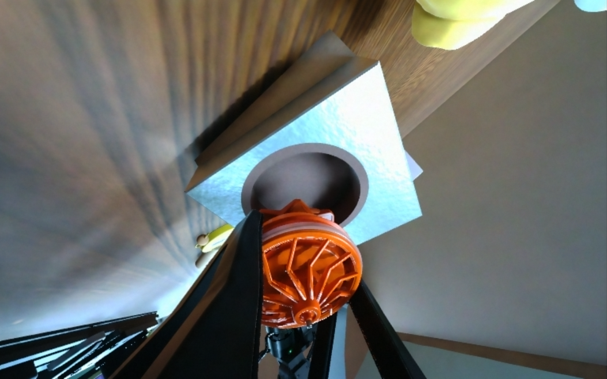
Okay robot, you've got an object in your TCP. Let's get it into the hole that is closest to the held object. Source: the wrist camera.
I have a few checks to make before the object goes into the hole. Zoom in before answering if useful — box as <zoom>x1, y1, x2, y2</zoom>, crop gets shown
<zoom>120, 59, 440, 379</zoom>
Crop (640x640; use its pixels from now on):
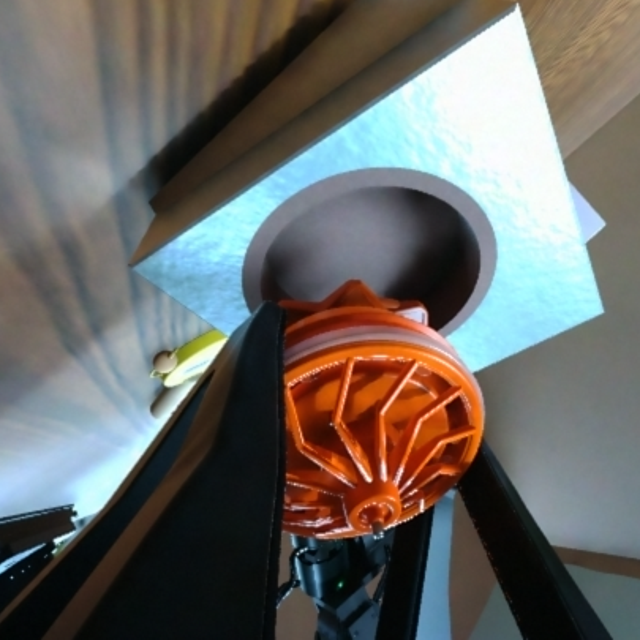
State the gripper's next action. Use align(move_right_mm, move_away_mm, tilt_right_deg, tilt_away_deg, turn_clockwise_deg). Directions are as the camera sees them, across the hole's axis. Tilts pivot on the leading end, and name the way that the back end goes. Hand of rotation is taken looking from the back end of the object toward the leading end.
align(10.8, -13.8, -5, 14, 0)
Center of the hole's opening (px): (373, 285)
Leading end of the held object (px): (344, 372)
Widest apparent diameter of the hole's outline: 223 px
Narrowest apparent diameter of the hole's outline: 166 px
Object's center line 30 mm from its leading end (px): (367, 483)
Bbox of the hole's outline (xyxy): [260, 186, 480, 356]
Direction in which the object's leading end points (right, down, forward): [-0.19, -0.40, 0.90]
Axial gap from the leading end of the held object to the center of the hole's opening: 14 mm
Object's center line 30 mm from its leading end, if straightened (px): (359, 507)
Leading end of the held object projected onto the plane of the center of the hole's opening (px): (339, 329)
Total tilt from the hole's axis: 14.4°
